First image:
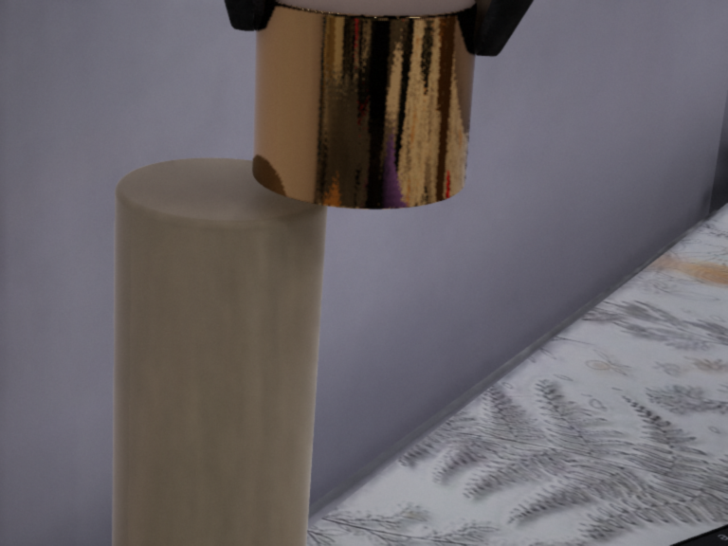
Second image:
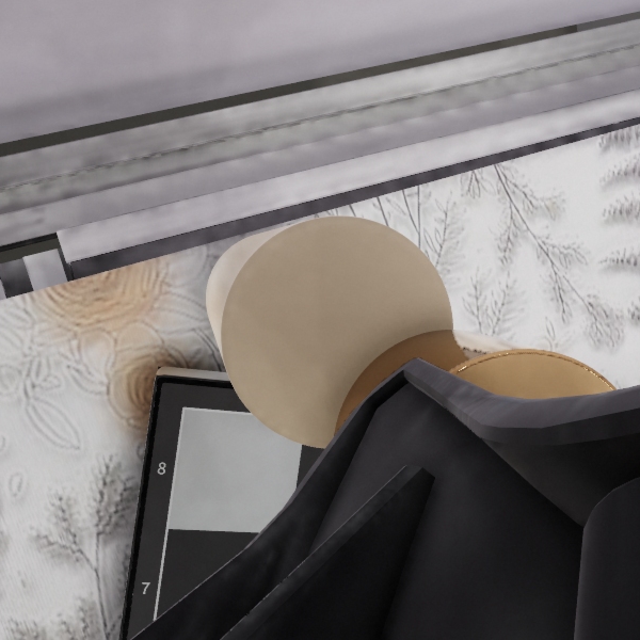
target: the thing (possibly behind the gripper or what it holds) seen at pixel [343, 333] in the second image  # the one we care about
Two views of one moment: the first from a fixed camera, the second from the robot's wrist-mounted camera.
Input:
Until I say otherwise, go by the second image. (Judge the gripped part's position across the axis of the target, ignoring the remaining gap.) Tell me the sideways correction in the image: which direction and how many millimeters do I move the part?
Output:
Left, 18.3 mm
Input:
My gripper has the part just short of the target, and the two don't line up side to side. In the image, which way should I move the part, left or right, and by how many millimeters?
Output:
Left, 18.3 mm
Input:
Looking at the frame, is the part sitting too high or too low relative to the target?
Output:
Too low
